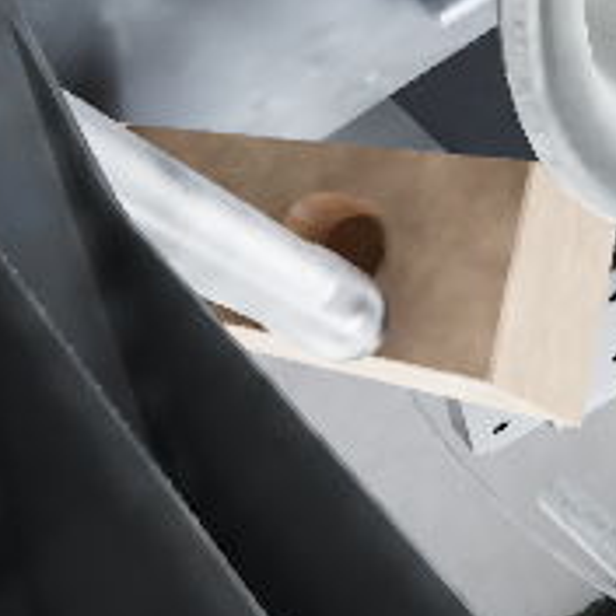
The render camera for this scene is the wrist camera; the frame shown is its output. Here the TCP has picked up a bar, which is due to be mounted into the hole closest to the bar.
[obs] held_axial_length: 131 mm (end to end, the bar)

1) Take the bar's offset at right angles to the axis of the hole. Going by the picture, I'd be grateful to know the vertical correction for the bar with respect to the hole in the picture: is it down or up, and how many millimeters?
Up, 8.1 mm
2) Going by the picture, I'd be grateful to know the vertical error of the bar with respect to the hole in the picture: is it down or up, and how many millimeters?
Down, 8.1 mm
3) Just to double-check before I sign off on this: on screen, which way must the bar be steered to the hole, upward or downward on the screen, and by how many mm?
Upward, 8.1 mm
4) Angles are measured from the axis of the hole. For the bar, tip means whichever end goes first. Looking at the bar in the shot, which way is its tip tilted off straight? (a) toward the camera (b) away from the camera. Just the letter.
b
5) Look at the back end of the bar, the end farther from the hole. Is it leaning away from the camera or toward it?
Toward it
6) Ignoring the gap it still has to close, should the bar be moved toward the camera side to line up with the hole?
No
